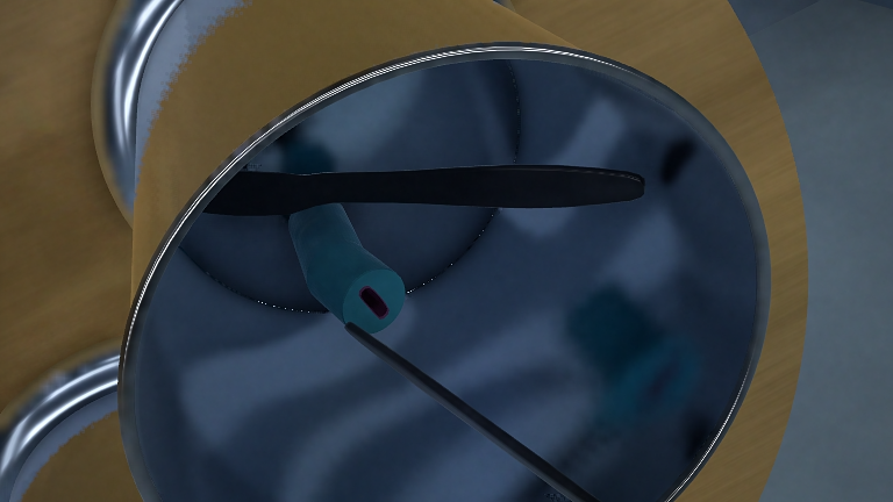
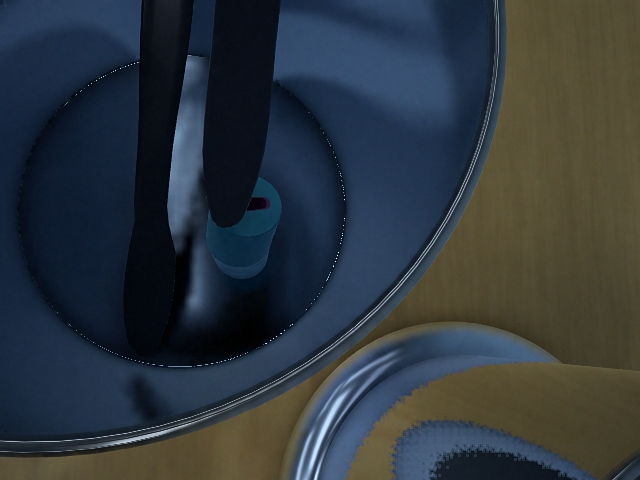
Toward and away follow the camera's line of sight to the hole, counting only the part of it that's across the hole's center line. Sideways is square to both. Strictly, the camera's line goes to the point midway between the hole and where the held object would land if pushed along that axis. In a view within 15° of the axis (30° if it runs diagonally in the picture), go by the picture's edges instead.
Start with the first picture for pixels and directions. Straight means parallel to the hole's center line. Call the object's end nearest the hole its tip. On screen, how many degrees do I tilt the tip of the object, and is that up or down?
4°, up
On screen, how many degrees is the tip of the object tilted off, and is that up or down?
4°, down
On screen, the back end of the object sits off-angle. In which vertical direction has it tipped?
Up
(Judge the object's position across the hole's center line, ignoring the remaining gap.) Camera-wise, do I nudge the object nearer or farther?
farther
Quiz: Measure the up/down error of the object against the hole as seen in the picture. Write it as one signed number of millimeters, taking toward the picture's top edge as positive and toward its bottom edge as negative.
-10 mm
